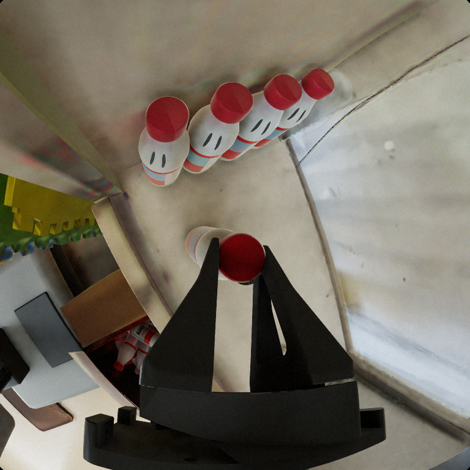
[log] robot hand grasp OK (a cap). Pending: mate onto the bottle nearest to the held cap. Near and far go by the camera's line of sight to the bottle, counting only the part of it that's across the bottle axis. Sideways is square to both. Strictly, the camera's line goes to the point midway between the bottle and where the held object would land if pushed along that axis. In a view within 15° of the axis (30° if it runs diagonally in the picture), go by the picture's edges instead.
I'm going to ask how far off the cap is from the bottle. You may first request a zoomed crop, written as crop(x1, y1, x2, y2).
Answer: crop(180, 180, 300, 300)
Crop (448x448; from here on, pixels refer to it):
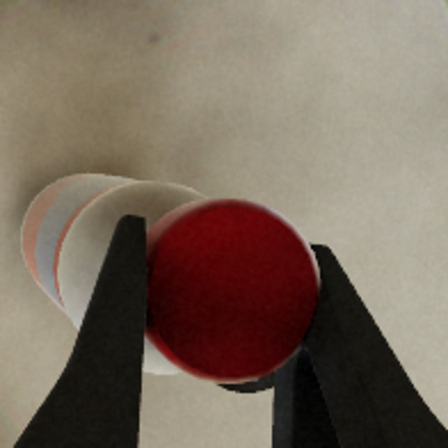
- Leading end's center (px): x=214, y=284
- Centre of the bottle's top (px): x=254, y=327
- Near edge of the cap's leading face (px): x=137, y=246
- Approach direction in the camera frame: [-0.32, -0.06, 0.94]
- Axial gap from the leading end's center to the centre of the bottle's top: 3.2 mm
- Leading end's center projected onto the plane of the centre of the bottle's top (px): x=207, y=281
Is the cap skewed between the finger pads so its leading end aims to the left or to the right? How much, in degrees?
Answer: 0°
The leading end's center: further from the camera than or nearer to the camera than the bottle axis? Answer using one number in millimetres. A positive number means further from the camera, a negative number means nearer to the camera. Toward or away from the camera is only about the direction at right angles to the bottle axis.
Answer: -10.2
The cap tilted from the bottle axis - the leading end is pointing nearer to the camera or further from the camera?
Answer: Further
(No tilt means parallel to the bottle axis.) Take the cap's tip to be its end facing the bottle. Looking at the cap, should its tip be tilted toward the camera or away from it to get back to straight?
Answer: toward
